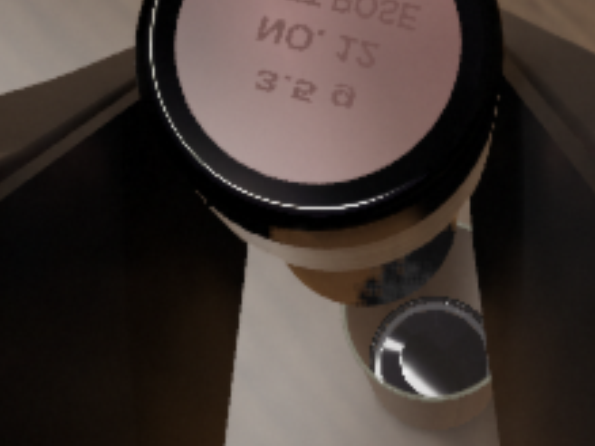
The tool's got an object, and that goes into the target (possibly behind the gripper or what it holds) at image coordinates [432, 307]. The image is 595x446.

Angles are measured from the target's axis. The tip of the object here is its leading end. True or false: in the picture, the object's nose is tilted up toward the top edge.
True

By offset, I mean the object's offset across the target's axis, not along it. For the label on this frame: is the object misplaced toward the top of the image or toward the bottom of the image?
Top

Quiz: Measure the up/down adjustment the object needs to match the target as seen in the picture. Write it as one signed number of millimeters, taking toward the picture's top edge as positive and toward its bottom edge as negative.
-4.2 mm

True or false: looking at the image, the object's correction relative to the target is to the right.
True

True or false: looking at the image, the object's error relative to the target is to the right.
False
